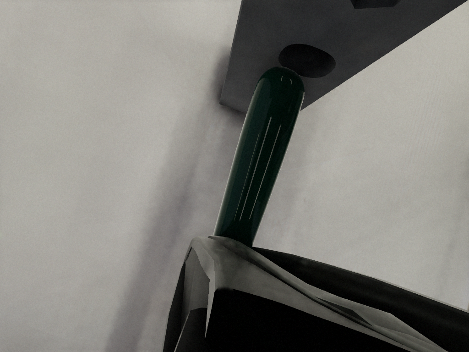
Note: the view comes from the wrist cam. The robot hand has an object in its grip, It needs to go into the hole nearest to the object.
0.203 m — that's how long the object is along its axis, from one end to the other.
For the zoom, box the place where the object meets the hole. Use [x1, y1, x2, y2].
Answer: [190, 0, 450, 260]
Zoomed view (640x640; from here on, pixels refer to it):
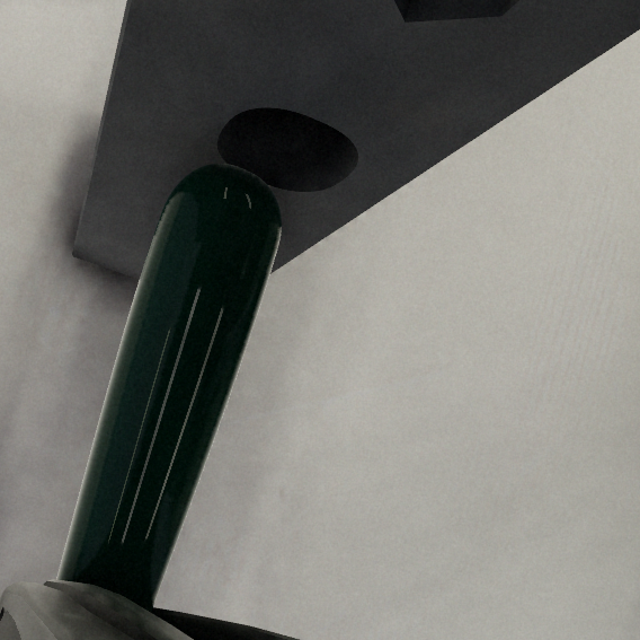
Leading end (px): (237, 173)
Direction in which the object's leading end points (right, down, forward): [0.30, -0.95, -0.02]
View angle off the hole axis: 56°
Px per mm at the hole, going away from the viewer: 5.5
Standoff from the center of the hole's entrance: 2.7 mm
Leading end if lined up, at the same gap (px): (279, 174)
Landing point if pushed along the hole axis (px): (242, 153)
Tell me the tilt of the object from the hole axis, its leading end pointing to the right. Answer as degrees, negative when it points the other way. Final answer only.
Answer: +3
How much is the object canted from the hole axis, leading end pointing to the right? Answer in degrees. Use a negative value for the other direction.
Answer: +3
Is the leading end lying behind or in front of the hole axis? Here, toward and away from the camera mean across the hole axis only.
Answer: Behind
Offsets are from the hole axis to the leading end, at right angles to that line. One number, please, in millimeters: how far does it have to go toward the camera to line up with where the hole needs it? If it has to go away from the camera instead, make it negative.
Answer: +1.2 mm
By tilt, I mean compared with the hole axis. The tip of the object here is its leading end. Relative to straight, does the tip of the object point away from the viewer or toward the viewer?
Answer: toward
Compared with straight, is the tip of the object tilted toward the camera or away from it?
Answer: The tip is tilted 3° toward the camera.
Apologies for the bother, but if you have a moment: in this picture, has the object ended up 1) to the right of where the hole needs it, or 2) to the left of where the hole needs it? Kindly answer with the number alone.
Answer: 2
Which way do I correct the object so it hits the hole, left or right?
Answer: right
